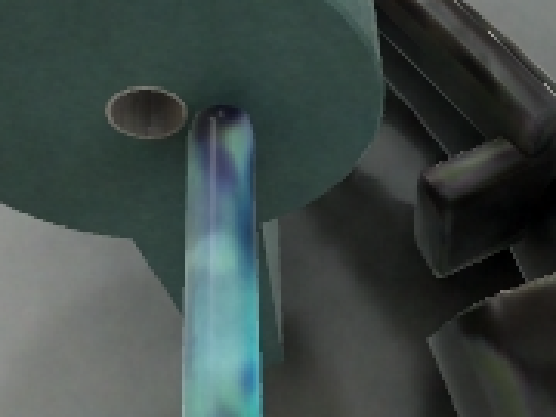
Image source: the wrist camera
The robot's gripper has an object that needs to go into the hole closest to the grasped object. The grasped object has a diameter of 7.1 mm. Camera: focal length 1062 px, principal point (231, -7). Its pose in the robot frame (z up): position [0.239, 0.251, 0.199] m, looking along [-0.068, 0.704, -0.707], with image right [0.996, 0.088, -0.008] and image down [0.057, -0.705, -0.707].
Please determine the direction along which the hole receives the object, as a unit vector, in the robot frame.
[-0.09, 1.00, 0.00]
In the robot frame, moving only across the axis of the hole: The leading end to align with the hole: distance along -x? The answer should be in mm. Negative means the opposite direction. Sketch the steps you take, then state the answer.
Move right ≈ -8.2 mm, along [0.99, 0.09, -0.06]
Move to the far side ≈ 0.4 mm, along [-0.06, -0.01, -1.00]
x: -8.2 × 0.99 + 0.4 × -0.06 = -8.1 mm
So: 8.1
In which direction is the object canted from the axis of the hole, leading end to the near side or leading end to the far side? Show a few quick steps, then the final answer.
If it were straight, the object would be seen about 52° from end-on
It's seen about 58° from end-on
Its rear end leans 58 - 52 = 6° to the far side, so its leading end points to the near side
So: Near side
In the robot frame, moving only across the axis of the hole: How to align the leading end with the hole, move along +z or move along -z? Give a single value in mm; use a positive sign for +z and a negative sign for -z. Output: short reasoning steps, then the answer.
Move right ≈ -8.2 mm, along [0.99, 0.09, -0.06]
Move to the far side ≈ 0.4 mm, along [-0.06, -0.01, -1.00]
z: -8.2 × -0.06 + 0.4 × -1.0 = 0.1 mm
So: 0.1
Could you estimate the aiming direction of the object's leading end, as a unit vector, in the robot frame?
[-0.10, 0.99, 0.11]
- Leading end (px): (221, 117)
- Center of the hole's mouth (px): (147, 113)
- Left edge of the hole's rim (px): (109, 111)
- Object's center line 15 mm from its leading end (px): (221, 243)
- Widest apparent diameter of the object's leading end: 63 px
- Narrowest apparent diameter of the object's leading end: 34 px
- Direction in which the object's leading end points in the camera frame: [-0.01, -0.78, 0.63]
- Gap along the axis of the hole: 0.6 mm
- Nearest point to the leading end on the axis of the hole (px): (146, 117)
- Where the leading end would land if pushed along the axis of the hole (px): (221, 113)
